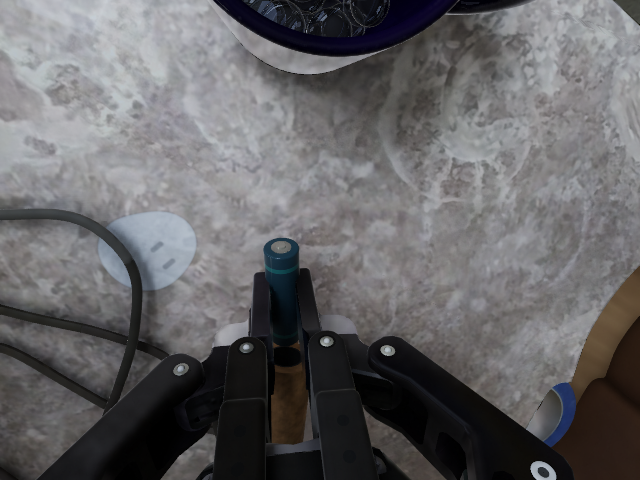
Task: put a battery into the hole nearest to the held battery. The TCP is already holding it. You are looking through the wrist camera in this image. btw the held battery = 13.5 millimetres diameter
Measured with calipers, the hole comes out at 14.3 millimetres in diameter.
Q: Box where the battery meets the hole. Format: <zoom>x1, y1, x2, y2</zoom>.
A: <zoom>150, 210, 350, 410</zoom>
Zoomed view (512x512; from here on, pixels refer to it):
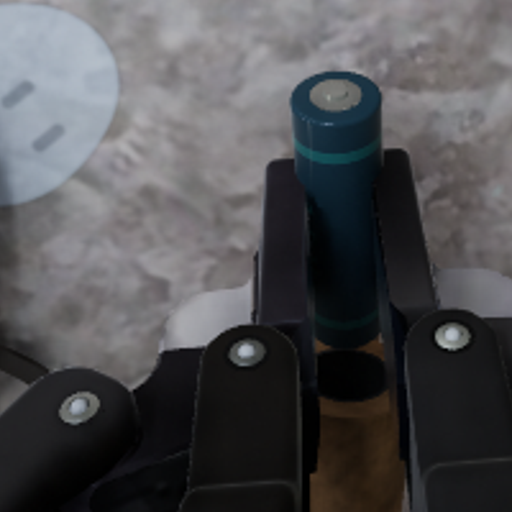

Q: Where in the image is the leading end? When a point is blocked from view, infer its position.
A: (347, 321)

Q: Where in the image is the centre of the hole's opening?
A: (346, 374)

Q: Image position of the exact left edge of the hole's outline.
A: (304, 371)

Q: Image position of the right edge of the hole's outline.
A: (387, 377)

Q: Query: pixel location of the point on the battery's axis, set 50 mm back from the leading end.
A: (335, 91)

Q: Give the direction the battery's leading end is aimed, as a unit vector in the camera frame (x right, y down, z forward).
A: [-0.02, 0.81, 0.58]

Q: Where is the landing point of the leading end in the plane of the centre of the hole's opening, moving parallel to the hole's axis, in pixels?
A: (343, 360)

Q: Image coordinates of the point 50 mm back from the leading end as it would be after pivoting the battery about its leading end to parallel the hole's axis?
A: (372, 48)

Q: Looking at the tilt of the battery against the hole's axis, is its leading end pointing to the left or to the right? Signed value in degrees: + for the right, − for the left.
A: +6

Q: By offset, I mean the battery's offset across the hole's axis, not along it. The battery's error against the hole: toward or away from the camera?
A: Away

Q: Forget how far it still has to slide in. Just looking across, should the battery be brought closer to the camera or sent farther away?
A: closer

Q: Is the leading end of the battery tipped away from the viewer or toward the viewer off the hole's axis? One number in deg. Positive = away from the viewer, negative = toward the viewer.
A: +18

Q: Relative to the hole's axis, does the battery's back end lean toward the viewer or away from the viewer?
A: Toward
